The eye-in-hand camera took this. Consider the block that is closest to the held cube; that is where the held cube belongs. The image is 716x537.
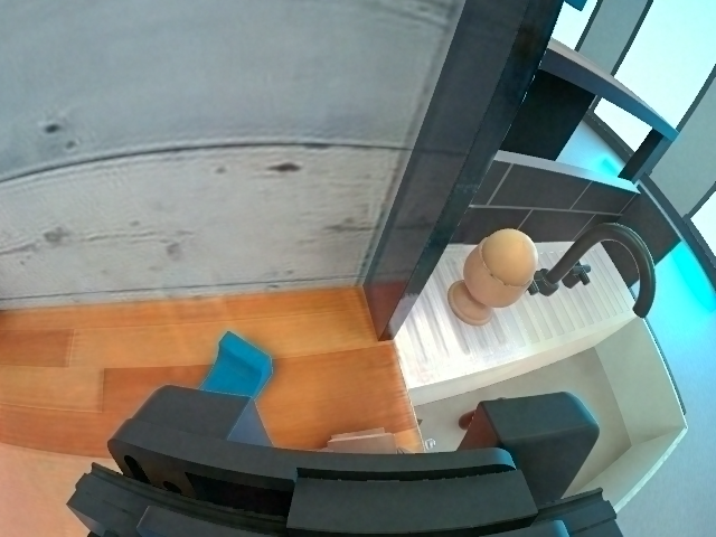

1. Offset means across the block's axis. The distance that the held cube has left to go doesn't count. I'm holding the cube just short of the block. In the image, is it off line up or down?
down

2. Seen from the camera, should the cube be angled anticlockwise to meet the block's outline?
Yes

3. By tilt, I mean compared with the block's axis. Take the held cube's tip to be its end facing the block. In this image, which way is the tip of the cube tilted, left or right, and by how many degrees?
Right, 13 degrees

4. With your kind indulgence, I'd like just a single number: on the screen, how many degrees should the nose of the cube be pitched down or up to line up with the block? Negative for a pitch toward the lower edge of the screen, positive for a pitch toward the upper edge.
-9°

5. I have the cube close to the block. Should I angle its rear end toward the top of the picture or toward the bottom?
Top
